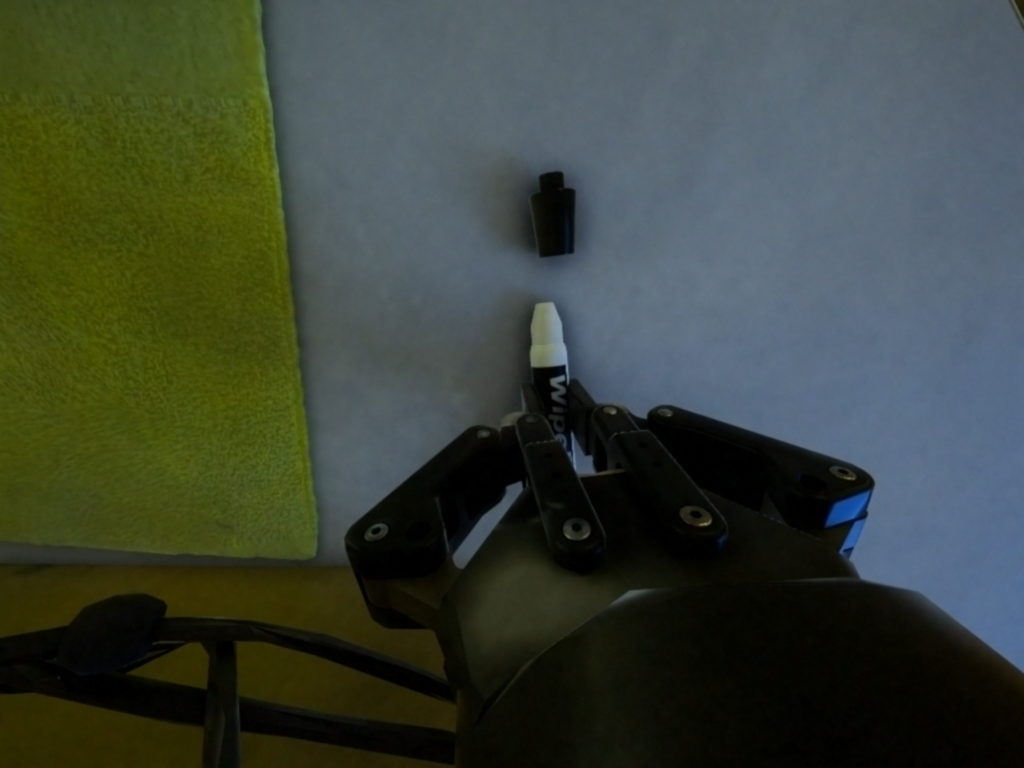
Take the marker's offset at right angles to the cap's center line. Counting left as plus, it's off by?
7 mm
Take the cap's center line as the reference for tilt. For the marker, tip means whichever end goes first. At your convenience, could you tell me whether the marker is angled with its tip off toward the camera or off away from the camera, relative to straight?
Away
